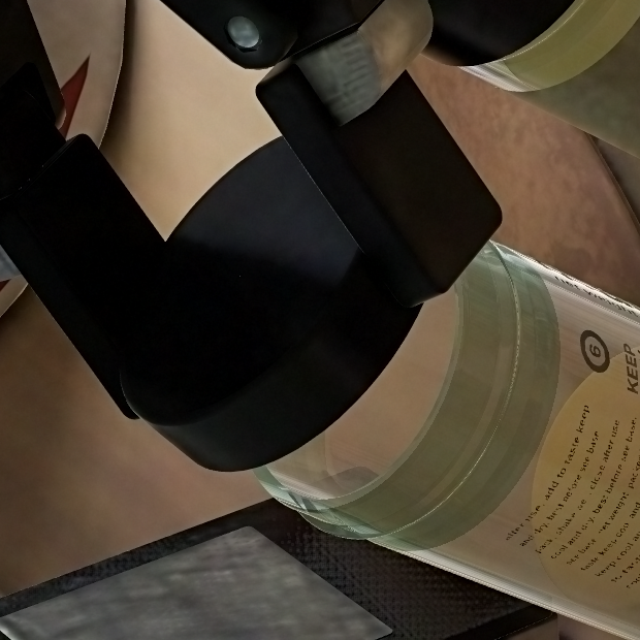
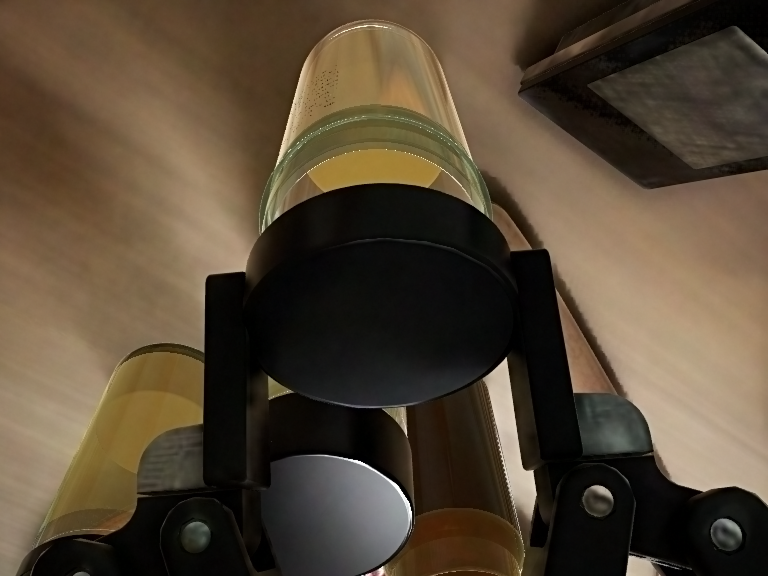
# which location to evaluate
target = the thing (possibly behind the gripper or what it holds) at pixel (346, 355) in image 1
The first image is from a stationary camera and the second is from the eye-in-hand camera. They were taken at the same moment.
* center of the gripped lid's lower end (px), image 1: [306, 317]
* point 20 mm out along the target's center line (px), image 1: [244, 312]
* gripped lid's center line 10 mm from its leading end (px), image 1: [257, 278]
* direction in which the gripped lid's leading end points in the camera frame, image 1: [0.68, 0.55, 0.48]
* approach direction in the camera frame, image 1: [0.72, 0.31, 0.62]
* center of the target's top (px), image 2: [377, 249]
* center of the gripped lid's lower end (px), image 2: [380, 284]
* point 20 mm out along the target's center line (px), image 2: [378, 306]
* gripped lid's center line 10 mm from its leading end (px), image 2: [382, 325]
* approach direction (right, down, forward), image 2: [-0.02, -0.53, 0.84]
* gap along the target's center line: 7.8 mm
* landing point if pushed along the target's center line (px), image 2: [379, 264]
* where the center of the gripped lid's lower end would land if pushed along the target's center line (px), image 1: [345, 334]

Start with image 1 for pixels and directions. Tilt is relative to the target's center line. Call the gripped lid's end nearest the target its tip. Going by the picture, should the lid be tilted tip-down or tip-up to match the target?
tip-up

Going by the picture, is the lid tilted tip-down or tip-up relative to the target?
tip-down

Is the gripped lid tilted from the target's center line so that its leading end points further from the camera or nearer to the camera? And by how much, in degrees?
nearer, 8.8°

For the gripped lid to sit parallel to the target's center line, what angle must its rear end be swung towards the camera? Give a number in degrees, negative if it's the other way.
8.8

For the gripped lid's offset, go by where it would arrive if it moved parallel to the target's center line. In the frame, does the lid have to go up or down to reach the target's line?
It has to go down in the frame.

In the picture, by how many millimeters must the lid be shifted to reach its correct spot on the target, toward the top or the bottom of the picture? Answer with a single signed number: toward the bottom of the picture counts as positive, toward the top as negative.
+2.7 mm

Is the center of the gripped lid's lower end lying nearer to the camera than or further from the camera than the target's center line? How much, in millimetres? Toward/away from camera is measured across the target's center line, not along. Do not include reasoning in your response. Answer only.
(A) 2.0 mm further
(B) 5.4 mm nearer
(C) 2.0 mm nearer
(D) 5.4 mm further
A

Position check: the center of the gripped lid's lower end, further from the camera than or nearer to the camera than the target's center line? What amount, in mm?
further, 2.0 mm

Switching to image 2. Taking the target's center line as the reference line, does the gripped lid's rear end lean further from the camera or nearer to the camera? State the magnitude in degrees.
further, 16.1°
